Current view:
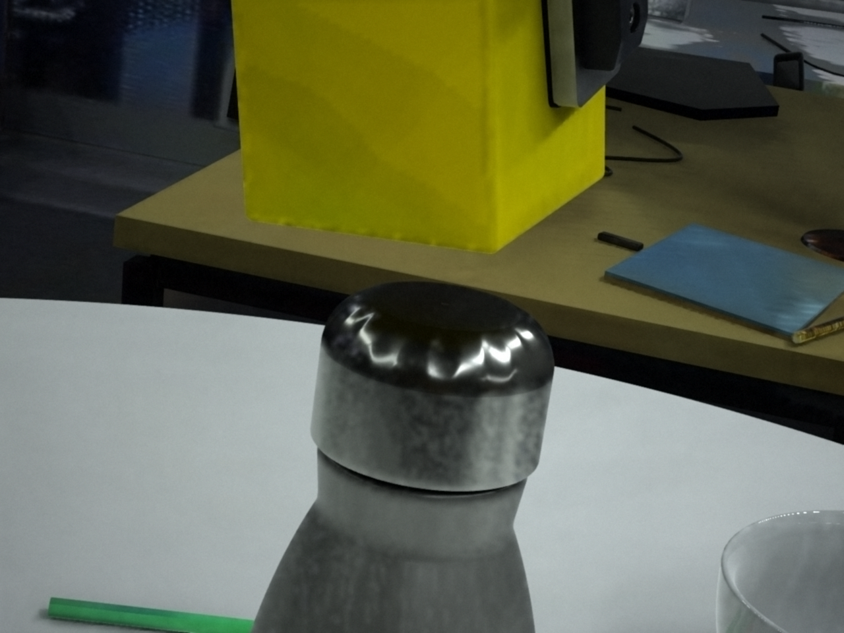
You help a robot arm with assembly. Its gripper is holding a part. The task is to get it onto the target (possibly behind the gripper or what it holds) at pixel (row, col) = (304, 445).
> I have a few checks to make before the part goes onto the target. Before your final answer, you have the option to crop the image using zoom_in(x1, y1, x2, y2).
zoom_in(160, 0, 670, 510)
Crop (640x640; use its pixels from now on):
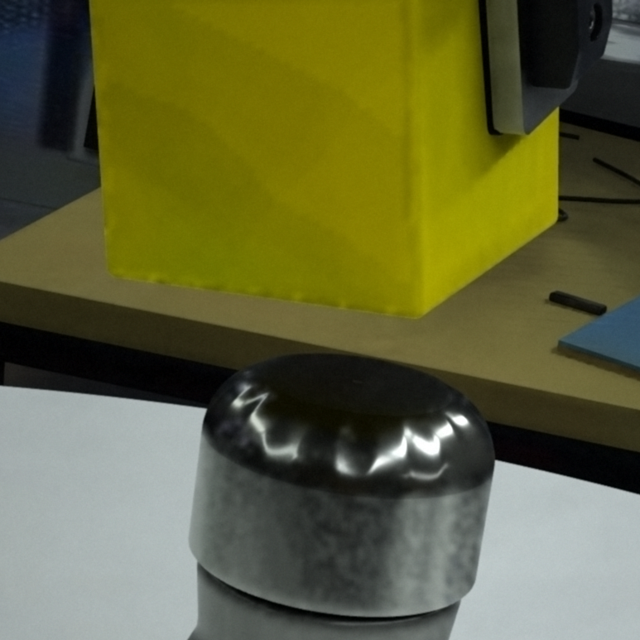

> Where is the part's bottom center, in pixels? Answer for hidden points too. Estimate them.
[338, 250]

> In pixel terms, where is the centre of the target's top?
[358, 381]

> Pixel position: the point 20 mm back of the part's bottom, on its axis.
[335, 116]

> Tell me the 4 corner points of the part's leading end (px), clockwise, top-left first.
[103, 279], [271, 191], [561, 224], [420, 323]

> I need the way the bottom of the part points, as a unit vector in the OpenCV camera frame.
[0.03, 0.93, 0.36]

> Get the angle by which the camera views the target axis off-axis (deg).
73

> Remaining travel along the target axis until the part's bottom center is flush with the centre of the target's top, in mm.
17.1 mm

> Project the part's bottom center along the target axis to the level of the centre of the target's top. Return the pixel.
[323, 362]

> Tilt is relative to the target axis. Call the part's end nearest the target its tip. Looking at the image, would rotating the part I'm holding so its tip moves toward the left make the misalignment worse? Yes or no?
No

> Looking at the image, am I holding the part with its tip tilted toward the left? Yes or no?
No

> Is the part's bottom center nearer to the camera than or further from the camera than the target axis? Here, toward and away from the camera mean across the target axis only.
Further

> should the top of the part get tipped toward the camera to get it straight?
no

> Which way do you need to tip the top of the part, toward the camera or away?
away

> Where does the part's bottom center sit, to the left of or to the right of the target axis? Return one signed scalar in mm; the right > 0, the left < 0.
-5.4

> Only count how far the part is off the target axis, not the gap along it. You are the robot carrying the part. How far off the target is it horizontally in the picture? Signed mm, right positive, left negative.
-5.4 mm

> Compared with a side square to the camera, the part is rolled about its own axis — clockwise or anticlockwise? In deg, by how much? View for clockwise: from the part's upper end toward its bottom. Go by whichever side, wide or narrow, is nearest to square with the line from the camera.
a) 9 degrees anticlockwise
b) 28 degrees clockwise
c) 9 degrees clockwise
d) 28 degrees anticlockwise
b
